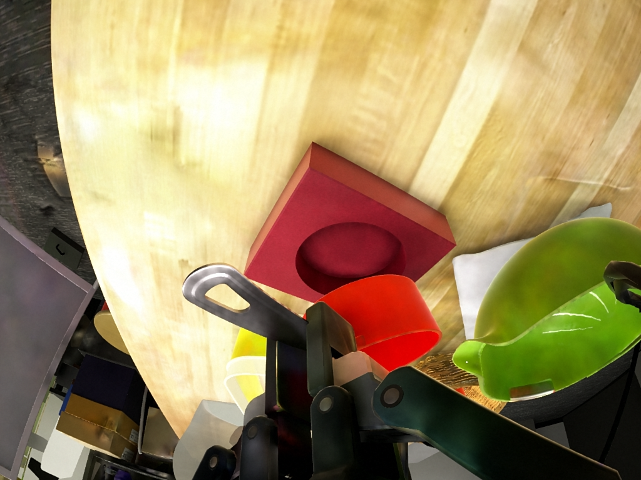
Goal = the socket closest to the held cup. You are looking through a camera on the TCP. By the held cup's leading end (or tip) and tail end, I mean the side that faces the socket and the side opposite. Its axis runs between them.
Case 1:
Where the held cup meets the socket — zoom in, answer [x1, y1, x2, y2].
[250, 180, 480, 410]
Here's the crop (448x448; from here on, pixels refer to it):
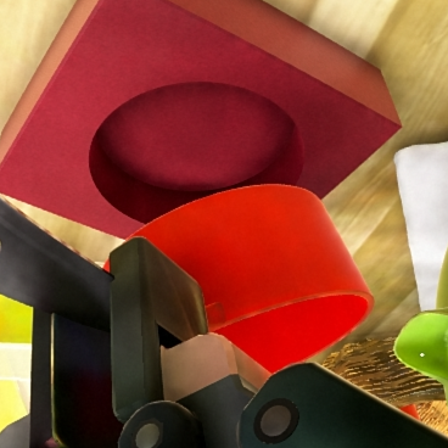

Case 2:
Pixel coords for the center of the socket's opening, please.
[196, 166]

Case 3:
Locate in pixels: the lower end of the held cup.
[213, 251]

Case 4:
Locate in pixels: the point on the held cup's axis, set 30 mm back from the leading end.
[246, 342]

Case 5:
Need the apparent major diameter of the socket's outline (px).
216 px

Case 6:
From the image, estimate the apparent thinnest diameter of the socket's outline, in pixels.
149 px

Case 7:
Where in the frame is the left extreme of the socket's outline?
[89, 171]

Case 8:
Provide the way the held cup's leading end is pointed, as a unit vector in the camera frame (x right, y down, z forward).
[-0.26, -0.75, 0.61]

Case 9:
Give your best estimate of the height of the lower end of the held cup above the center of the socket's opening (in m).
0.036 m

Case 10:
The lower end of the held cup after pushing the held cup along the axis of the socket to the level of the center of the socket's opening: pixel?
[208, 163]

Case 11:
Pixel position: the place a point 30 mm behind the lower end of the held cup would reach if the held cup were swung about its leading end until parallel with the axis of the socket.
[216, 340]

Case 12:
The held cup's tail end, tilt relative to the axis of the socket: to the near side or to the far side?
far side

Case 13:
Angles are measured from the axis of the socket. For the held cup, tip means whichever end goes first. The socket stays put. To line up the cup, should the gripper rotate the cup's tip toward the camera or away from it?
Rotate the tip 10° away from the camera.

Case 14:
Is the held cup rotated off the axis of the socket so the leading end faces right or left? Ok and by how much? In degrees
left, 16 degrees

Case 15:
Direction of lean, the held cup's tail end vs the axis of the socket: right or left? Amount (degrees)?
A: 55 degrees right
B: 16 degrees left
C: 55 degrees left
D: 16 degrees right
D

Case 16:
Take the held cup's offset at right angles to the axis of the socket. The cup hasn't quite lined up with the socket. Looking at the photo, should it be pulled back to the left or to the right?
It should be pulled back to the left.

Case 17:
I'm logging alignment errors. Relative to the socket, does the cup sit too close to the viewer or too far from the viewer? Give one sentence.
It sits too close to the viewer.

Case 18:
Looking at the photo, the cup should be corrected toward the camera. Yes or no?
No
